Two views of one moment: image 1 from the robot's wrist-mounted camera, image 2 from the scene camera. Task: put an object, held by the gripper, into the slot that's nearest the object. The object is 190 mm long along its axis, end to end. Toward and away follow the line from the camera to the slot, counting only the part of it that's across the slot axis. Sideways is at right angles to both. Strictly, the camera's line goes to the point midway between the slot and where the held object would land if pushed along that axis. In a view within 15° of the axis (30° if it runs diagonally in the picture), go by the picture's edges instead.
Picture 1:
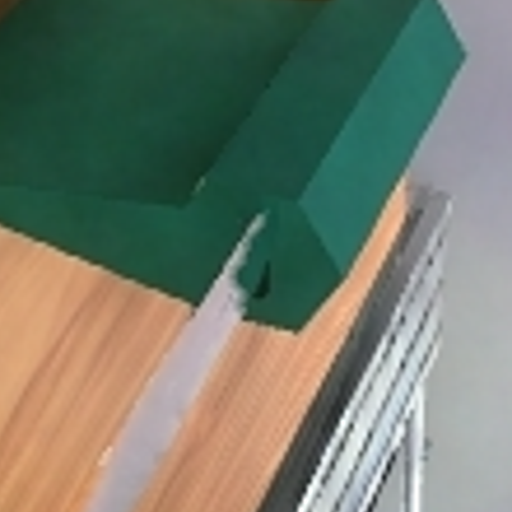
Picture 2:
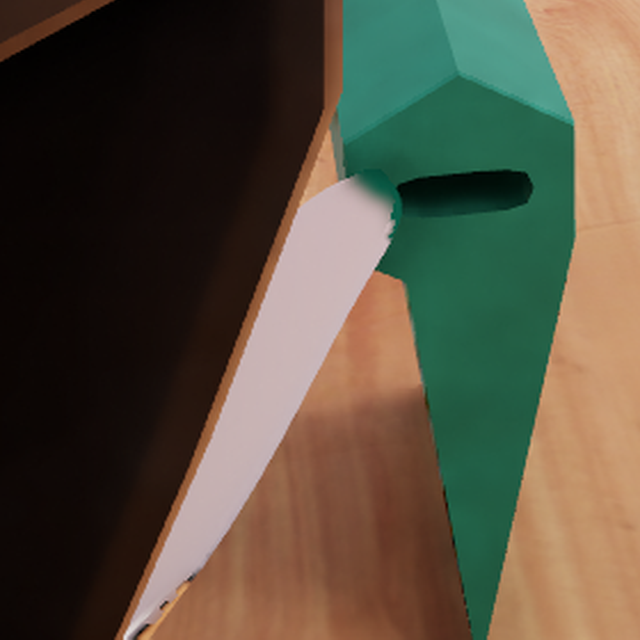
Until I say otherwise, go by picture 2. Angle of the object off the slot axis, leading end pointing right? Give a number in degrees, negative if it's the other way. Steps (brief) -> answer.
Leading end at [374, 173]
30 mm back along its center line: [298, 287]
If it were straight, that would be at [403, 327]
The difference has a component of 92.6 px left
At about 11.65 px/mm, that's 92.6 / 11.65 = 7.9 mm
Its back end leans asin(7.9 / 30) = 15° that way, so its leading end points right
=> +15

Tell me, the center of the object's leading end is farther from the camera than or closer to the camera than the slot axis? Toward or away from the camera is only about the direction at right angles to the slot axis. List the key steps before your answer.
Picture 2: leading end at [374, 173], slot at [462, 194]
Picture 1: leading end at [275, 220], slot at [252, 259]
Let g be the gap along the axis, d the offset away from picture 2's camera, and s the offset to the right in picture 2
s ≈ -8.3 mm
In picture 2 it looks -4.4 mm out along the axis: 0.48 g + 0.88 d + 0.04 s = -4.4
In picture 1 it looks -6.1 mm out along the axis: 0.69 g + 0.41 d + 0.6 s = -6.1
Solving: g = 1.7 mm, d = -5.5 mm
=> Closer

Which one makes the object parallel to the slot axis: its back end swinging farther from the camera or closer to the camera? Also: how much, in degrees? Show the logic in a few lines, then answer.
Leading end at [374, 173]
30 mm back along its center line: [298, 287]
If it were straight, that would be at [403, 327]
The difference has a component of 54.8 px closer to the camera
At about 9.87 px/mm, that's 54.8 / 9.87 = 5.6 mm
Its back end leans asin(5.6 / 30) = 11° that way, so its leading end points farther from the camera
=> Farther, 11 degrees

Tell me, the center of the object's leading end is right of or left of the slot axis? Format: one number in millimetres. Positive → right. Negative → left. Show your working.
Leading end at [374, 173], slot at [462, 194]
Gap along the axis ≈ 1.8 mm
Pushed straight in, it lands at [372, 165]
Its miss has a component of 81.5 px left
Scale that way ≈ 9.78 px/mm
Offset = 81.5 / 9.78 = 8.3 mm
=> -8.3
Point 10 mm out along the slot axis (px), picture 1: [225, 302]
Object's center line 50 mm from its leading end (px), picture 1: [183, 373]
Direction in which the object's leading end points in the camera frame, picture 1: [0.12, -0.29, 0.95]
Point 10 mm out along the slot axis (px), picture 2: [475, 240]
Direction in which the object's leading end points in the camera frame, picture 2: [0.08, -0.29, 0.95]
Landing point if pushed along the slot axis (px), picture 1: [280, 213]
